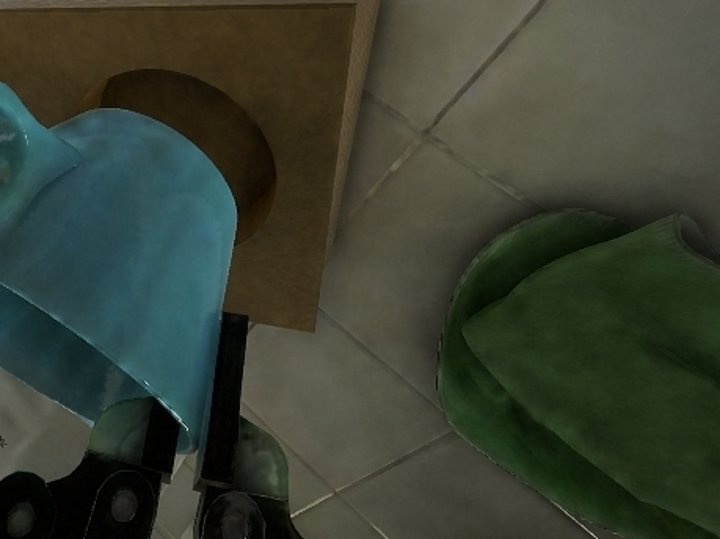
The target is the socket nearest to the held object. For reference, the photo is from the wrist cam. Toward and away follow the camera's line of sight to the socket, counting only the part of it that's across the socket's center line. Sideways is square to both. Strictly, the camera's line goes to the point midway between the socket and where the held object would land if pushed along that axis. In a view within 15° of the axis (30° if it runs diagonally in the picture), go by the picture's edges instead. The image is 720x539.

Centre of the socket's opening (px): (168, 174)
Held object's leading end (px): (149, 187)
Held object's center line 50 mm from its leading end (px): (59, 308)
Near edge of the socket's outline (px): (220, 89)
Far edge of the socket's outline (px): (129, 236)
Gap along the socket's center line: 12.2 mm
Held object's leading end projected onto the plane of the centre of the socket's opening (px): (161, 169)
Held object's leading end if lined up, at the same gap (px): (156, 193)
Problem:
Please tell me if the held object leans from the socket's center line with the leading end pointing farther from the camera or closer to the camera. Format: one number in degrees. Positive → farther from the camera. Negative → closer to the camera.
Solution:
-14
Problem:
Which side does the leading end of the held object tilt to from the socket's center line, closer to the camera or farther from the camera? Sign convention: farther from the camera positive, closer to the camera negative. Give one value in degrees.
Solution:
-14
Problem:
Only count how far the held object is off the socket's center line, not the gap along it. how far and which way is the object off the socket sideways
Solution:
3.3 mm left
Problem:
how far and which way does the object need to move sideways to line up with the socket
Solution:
3.3 mm right
